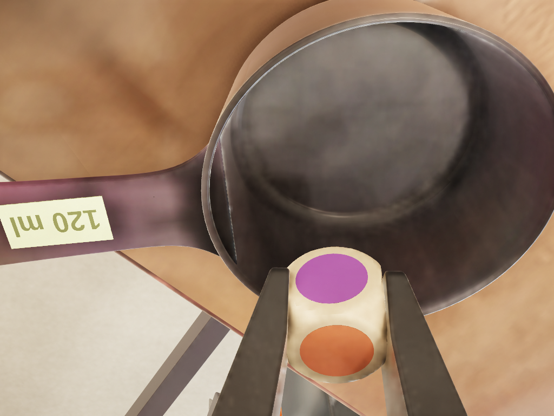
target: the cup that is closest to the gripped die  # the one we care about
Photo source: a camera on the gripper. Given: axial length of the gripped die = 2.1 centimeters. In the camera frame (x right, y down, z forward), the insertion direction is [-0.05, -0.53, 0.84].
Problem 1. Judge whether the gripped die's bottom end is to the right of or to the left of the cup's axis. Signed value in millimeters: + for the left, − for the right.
17
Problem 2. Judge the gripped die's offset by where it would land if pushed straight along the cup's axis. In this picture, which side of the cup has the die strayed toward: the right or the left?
It has strayed toward the left.
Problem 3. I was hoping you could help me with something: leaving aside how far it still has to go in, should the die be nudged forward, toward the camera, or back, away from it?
forward
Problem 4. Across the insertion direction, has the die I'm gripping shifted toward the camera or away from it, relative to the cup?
It has shifted away from the camera.
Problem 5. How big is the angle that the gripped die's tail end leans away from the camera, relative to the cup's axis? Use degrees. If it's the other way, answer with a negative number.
1
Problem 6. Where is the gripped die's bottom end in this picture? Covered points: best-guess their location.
(334, 280)
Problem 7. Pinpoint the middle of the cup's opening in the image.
(384, 194)
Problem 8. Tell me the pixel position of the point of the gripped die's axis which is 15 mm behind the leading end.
(336, 328)
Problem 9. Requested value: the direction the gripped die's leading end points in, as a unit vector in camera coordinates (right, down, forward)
[0.05, -0.58, 0.82]
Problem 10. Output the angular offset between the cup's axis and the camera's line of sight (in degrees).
34°
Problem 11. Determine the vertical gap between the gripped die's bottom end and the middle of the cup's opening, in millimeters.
10 mm
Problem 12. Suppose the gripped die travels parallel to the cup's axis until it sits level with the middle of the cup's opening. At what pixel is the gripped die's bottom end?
(328, 255)
